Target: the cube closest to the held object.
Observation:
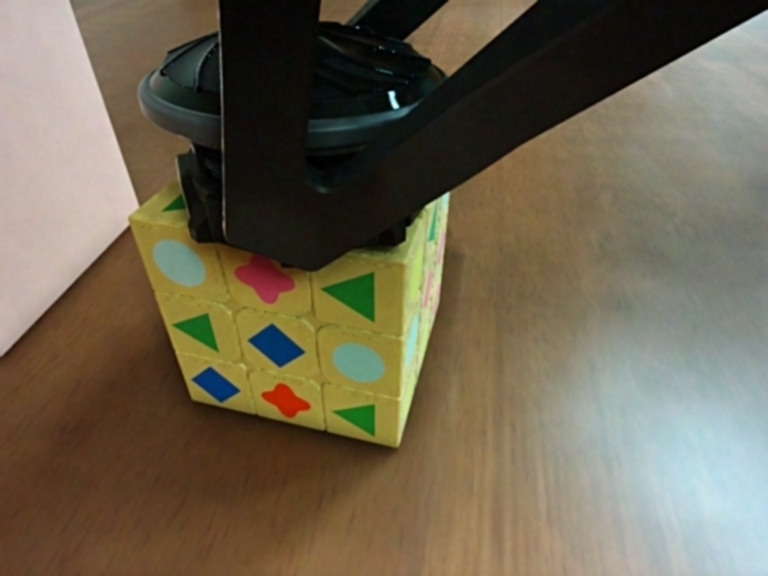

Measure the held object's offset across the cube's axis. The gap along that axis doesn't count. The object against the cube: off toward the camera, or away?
toward the camera

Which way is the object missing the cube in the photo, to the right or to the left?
It's missing it to the left.

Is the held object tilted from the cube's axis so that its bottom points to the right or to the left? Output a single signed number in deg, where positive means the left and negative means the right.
0

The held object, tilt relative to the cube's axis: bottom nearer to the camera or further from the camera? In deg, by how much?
0°
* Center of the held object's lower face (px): [311, 194]
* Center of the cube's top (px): [312, 170]
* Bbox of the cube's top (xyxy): [123, 113, 456, 262]
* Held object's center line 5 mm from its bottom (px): [309, 171]
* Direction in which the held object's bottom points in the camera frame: [0.00, 0.78, 0.63]
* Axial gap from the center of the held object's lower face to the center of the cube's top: 2 mm
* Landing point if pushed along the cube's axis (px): [312, 203]
